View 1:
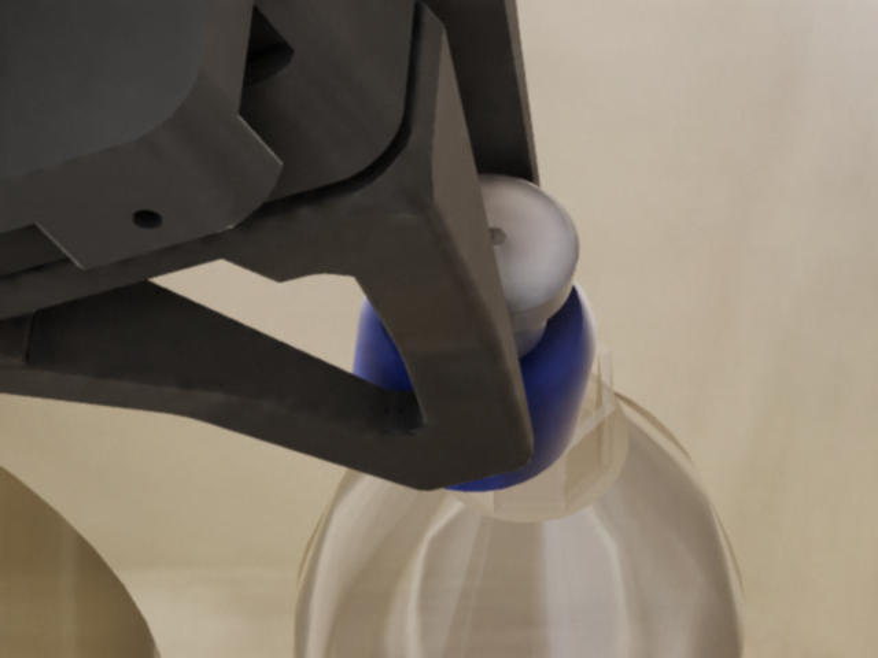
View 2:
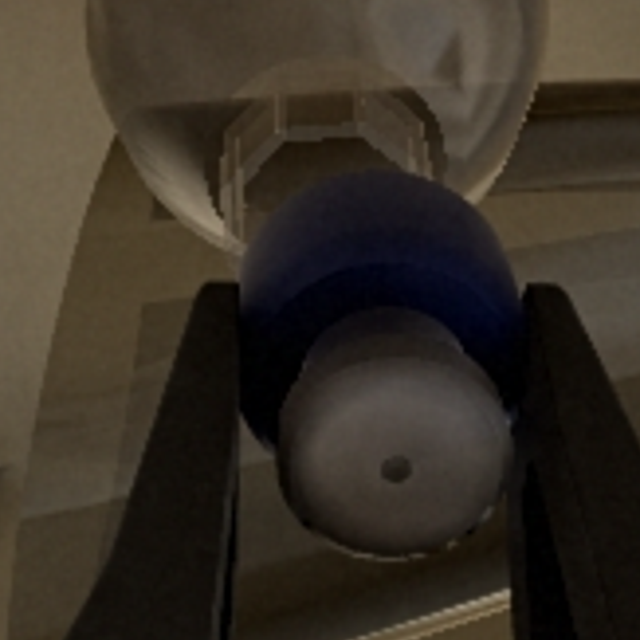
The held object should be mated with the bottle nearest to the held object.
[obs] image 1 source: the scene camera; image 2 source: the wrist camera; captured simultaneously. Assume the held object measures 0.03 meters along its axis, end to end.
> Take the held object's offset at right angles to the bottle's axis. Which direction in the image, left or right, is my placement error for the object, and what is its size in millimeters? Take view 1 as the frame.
Left, 6.9 mm
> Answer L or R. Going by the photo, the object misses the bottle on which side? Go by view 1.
L
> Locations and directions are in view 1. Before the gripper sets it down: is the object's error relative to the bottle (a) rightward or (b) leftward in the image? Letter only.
b
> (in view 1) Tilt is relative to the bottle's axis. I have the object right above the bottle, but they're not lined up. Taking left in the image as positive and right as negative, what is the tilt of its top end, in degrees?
-5°
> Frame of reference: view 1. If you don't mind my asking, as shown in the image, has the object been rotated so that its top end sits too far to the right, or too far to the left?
Its top end sits 5° too far to the right.
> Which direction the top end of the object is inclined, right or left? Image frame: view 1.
It is inclined to the right.
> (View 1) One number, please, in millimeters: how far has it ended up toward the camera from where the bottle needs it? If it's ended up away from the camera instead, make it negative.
+4.1 mm
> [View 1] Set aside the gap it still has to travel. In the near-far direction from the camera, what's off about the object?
It's too near the camera.
